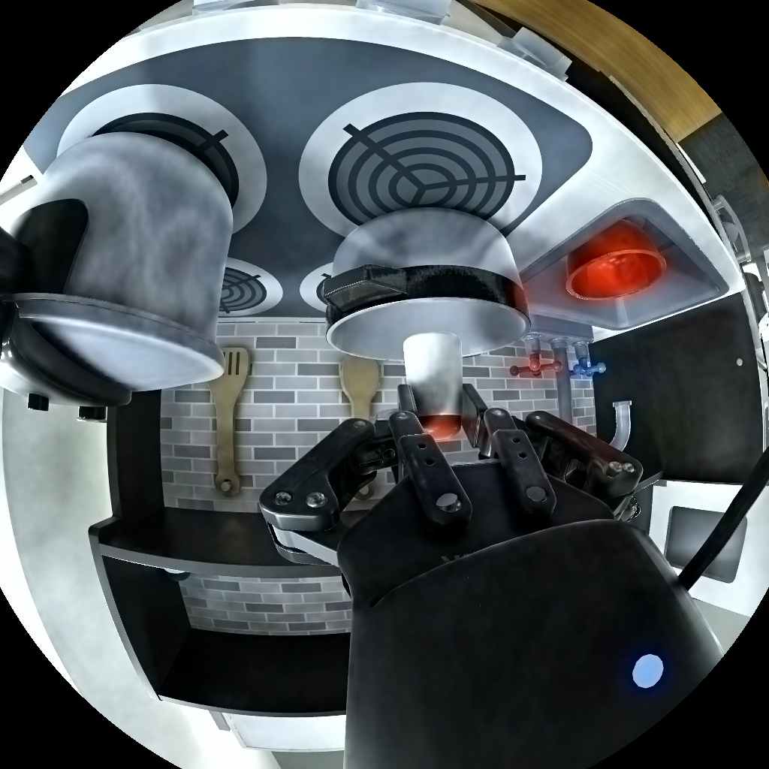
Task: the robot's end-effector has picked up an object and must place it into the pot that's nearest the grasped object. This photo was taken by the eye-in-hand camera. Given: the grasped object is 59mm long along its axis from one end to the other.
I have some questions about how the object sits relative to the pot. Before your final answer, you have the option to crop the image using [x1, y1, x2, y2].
[260, 210, 600, 550]
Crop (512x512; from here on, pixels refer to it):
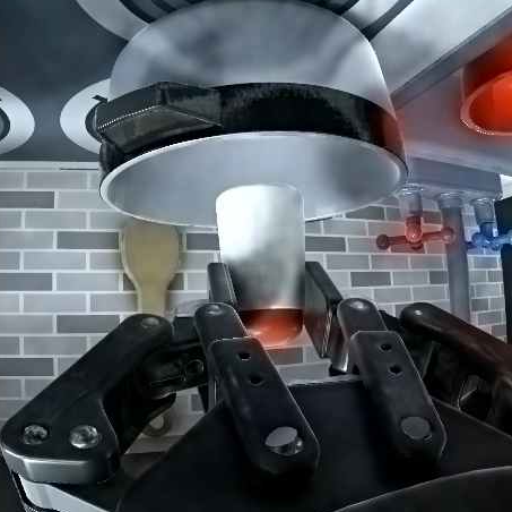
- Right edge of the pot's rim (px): (394, 188)
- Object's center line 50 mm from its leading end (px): (266, 325)
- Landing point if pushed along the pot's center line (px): (259, 191)
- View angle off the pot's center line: 74°
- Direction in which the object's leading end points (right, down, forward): [-0.02, -0.98, 0.21]
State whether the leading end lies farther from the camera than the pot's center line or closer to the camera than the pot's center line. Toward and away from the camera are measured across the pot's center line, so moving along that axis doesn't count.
Closer
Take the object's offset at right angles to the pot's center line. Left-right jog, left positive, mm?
2 mm
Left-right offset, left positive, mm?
-2 mm
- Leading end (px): (259, 196)
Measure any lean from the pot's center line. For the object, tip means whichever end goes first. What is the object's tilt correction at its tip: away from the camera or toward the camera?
The tip needs 4° toward the camera.
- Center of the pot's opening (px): (254, 195)
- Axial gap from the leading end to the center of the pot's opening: 2 mm
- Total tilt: 4°
